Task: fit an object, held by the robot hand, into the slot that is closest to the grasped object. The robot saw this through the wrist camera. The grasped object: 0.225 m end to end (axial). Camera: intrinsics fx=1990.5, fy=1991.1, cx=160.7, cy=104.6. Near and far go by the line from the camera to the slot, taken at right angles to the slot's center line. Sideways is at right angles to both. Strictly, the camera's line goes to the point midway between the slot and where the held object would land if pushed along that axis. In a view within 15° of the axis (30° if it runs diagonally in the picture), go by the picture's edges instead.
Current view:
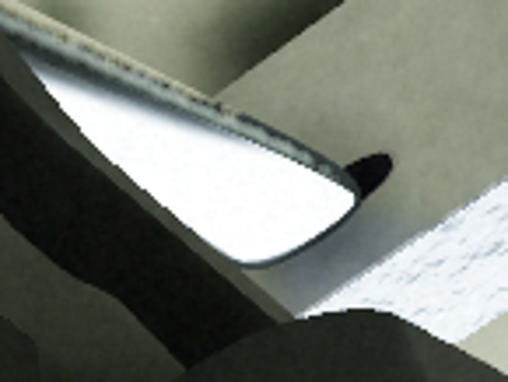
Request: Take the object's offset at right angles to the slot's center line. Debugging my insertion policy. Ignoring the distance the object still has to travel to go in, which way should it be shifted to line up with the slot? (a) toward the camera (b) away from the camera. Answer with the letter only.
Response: b
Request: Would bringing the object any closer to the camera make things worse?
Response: Yes
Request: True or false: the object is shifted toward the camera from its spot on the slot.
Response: True
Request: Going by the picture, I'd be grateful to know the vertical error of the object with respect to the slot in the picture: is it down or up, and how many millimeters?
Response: Down, 4 mm
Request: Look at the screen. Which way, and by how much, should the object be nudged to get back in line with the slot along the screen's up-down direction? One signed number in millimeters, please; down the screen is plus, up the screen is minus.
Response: -4 mm
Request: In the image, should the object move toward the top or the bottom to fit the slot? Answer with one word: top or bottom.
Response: top
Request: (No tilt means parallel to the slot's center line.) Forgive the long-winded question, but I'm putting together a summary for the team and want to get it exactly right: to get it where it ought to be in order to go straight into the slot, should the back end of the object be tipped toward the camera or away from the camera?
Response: Away
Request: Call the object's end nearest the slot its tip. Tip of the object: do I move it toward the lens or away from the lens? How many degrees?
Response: Toward the lens, 5°
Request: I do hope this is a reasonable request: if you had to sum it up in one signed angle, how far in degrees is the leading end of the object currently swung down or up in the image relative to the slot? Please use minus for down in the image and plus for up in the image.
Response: +2°
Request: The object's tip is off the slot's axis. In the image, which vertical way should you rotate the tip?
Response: Down
